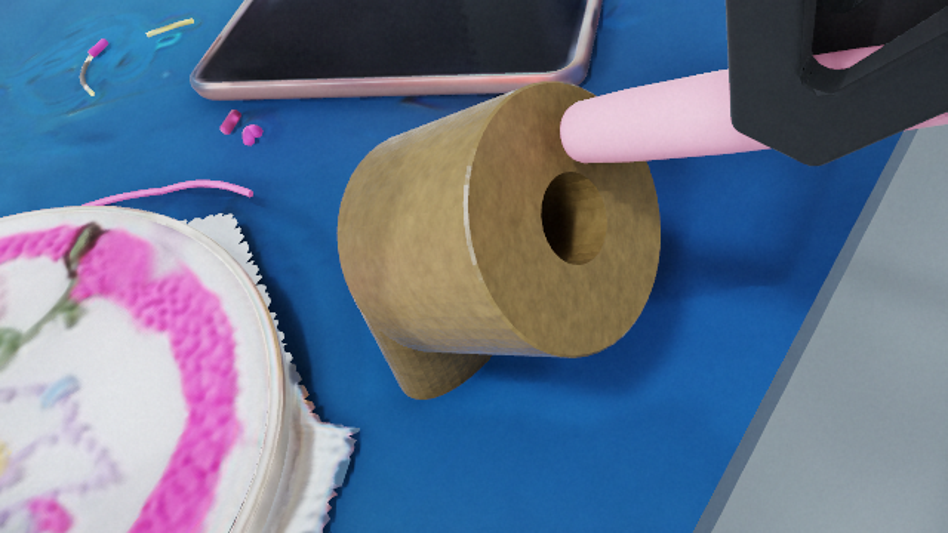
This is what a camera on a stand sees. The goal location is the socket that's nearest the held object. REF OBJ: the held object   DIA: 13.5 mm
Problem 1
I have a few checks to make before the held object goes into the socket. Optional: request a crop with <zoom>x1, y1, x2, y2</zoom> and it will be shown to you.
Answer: <zoom>470, 0, 910, 440</zoom>
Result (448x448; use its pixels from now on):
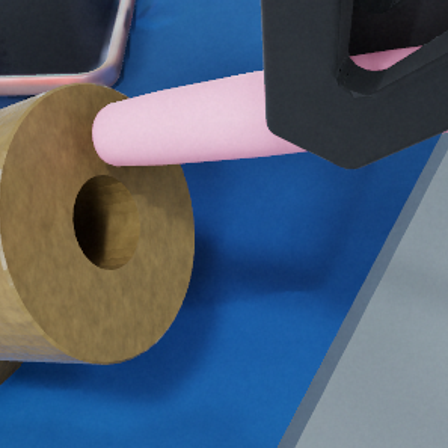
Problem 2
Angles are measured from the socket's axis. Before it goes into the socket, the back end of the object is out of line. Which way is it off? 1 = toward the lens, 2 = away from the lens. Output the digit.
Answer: 2
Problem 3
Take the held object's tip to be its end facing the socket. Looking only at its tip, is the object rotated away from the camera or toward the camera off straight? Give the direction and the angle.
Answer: Toward the camera, 4.9°
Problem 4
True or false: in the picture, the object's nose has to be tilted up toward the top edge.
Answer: False
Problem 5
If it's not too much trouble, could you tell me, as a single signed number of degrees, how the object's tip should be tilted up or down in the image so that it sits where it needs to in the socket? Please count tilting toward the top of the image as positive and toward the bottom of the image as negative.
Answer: -6.0°
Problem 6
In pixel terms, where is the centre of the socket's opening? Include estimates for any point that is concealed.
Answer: [107, 222]
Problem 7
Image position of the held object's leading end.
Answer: [109, 135]
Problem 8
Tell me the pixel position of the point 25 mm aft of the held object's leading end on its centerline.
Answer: [230, 118]
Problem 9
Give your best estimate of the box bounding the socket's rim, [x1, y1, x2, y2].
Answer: [72, 174, 139, 270]
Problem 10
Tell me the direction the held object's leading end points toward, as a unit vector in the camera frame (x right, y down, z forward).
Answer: [-0.70, -0.02, 0.71]
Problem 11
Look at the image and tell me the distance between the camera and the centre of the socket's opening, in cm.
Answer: 14.7 cm
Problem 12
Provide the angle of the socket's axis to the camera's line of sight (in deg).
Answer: 46.9 degrees
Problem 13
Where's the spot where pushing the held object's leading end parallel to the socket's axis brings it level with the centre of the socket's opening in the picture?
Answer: [95, 139]
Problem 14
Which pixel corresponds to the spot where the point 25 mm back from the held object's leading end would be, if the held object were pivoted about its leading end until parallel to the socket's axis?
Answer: [221, 103]
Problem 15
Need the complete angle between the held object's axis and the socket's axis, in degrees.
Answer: 7.8 degrees
